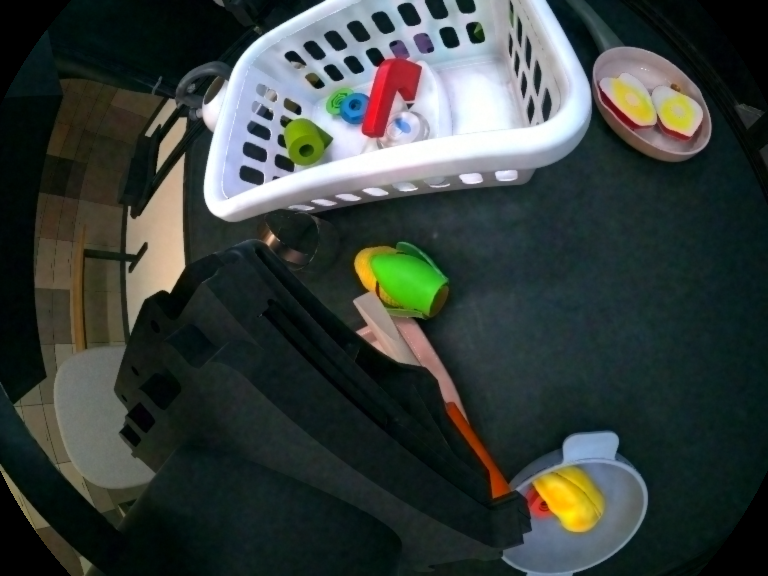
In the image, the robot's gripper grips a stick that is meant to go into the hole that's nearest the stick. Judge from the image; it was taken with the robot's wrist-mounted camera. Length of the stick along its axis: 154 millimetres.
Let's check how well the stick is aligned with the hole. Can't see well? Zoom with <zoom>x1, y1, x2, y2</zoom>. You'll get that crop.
<zoom>230, 110, 610, 490</zoom>
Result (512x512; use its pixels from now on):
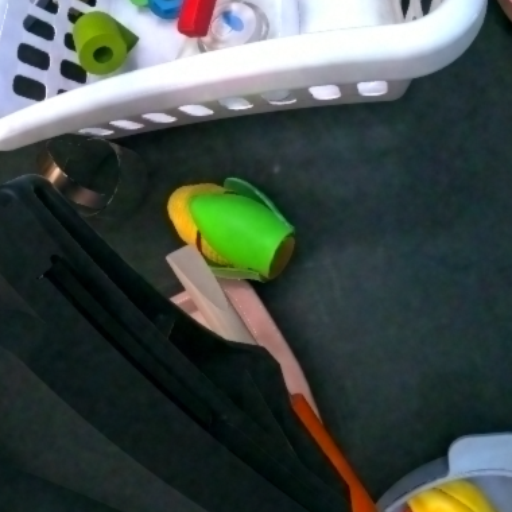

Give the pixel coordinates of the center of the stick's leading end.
(179, 249)

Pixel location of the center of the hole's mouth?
(103, 54)

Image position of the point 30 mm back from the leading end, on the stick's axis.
(219, 312)

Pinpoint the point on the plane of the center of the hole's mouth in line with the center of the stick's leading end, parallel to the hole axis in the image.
(104, 56)

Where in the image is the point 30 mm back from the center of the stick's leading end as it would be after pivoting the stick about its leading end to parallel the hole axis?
(205, 314)

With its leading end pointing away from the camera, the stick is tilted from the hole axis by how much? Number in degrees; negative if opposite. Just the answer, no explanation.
-18

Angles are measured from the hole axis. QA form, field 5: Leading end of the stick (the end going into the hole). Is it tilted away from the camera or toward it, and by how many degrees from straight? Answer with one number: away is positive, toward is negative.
-18°

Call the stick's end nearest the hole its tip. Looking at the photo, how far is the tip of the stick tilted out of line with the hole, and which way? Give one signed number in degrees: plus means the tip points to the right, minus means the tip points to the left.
-10°

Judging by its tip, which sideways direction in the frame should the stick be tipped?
Right

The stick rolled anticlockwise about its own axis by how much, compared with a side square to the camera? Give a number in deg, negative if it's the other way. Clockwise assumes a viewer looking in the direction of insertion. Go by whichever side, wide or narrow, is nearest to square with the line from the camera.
-27
